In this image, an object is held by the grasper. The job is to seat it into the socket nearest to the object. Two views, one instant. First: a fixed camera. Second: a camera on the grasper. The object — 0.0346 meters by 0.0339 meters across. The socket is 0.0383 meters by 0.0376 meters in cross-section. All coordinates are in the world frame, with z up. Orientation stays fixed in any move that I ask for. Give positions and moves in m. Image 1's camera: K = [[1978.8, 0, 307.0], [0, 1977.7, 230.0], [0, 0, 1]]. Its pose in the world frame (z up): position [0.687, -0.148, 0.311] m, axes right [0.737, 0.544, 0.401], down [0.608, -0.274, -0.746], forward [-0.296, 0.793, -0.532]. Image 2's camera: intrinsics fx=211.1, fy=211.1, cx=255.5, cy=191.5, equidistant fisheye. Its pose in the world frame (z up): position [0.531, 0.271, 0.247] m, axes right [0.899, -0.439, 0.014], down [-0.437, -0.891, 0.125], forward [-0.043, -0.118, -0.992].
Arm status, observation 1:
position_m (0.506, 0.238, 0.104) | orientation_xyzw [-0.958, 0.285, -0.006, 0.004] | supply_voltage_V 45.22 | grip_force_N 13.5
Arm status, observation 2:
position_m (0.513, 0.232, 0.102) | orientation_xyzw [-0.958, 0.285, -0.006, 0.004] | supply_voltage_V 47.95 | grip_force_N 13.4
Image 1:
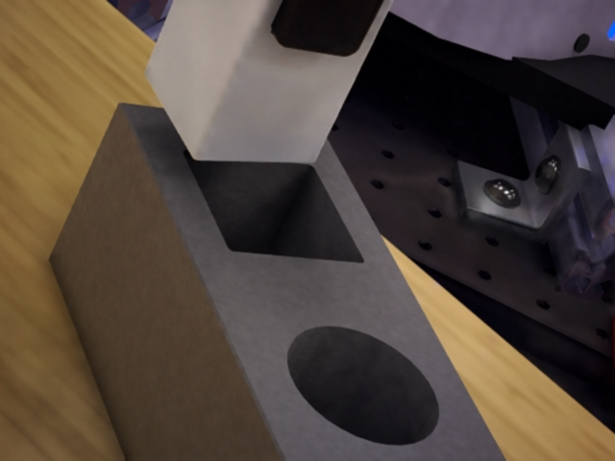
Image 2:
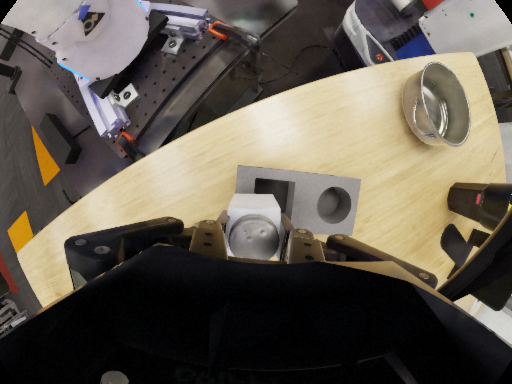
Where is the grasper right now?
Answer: (0.513, 0.232, 0.102)
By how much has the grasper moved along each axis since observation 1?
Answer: (0.007, -0.006, -0.002)
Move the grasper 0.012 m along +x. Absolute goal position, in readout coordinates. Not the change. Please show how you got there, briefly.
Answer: Now at (0.513, 0.232, 0.102)
Move by (0.012, 0.000, 0.000)
x: 0.513 + 0.012 = 0.525
y: 0.232 + 0.000 = 0.232
z: 0.102 + 0.000 = 0.102
So: (0.525, 0.232, 0.102)
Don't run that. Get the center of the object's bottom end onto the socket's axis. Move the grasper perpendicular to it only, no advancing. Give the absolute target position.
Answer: (0.534, 0.232, 0.102)
